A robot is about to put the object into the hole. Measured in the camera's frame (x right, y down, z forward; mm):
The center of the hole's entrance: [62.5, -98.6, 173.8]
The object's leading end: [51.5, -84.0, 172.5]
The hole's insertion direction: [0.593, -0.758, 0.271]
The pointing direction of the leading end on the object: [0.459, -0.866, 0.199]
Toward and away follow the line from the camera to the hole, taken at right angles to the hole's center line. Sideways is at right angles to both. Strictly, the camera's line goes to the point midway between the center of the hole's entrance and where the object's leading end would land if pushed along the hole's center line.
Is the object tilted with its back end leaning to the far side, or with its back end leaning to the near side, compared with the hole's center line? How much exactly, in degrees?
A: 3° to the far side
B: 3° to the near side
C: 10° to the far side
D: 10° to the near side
A
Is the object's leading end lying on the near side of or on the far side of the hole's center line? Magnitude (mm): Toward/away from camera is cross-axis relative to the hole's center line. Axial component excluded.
Far side, 3.6 mm
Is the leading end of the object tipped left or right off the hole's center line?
Left
